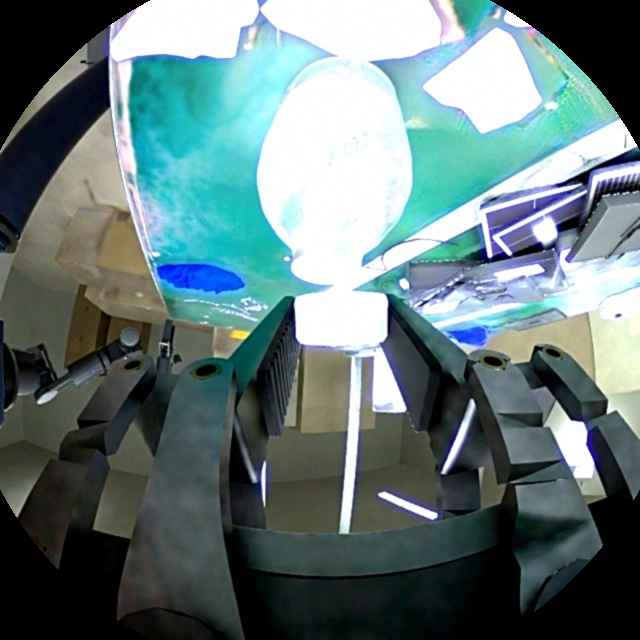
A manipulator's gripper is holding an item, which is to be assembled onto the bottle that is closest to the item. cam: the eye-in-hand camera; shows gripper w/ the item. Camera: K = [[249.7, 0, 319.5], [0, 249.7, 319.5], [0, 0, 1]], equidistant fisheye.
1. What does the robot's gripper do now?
Swing the item's tail end 4° left and 14° toward the camera, pivoting on its leading end. Move the item 6.3 mm left and 6.0 mm away from the camera. Then slide it straight on.
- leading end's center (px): (340, 297)
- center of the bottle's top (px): (326, 270)
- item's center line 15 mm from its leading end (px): (341, 336)
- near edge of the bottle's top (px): (326, 252)
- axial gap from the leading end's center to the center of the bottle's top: 14.7 mm
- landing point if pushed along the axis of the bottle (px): (341, 264)
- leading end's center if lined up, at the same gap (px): (324, 302)
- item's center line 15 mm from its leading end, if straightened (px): (339, 335)
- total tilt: 14°
